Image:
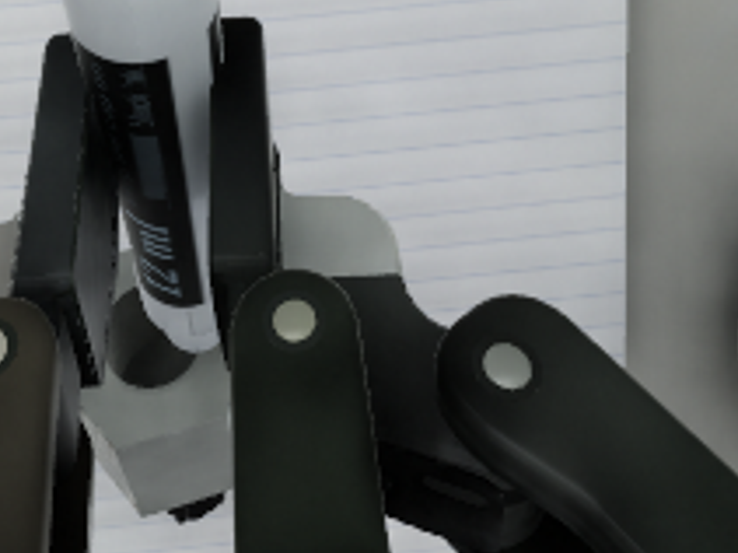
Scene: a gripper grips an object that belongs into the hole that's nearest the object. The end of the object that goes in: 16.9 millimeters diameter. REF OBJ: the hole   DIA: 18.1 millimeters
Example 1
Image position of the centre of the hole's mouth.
[152, 333]

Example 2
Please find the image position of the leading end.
[197, 316]

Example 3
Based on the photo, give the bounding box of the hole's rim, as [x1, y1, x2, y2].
[101, 282, 202, 388]

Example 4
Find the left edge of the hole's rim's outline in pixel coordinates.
[102, 348]

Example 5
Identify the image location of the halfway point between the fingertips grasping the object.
[161, 75]

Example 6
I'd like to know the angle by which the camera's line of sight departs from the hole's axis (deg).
22°

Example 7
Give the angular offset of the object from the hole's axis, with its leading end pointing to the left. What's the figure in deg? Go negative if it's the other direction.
0

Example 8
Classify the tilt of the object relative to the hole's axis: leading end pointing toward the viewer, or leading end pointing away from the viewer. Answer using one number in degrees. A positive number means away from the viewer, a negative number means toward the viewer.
-1
